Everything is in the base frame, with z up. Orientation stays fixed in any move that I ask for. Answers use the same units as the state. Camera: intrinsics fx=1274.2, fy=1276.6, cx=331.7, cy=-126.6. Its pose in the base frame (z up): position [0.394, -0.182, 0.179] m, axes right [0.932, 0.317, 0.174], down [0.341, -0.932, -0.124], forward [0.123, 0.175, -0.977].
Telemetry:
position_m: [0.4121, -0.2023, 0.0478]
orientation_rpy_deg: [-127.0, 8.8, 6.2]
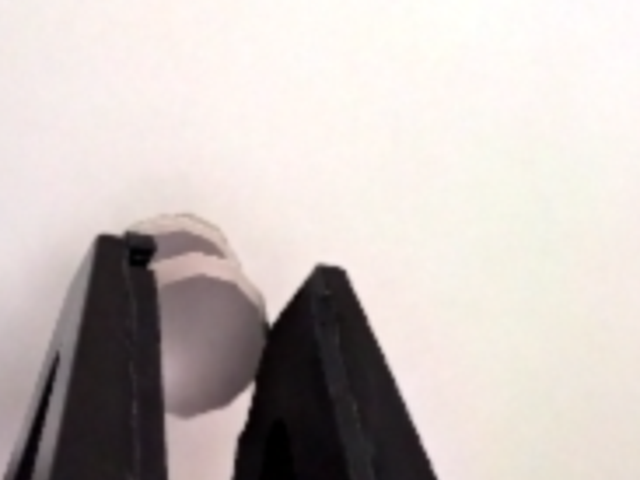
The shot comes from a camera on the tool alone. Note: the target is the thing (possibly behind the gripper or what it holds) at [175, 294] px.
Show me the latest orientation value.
[-127.0, 8.8, 6.2]
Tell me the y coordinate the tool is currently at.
-0.2023
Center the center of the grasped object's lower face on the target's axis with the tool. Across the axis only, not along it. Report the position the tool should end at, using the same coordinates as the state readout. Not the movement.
[0.4120, -0.2025, 0.0478]
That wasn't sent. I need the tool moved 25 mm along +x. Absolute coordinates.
[0.4371, -0.2023, 0.0478]
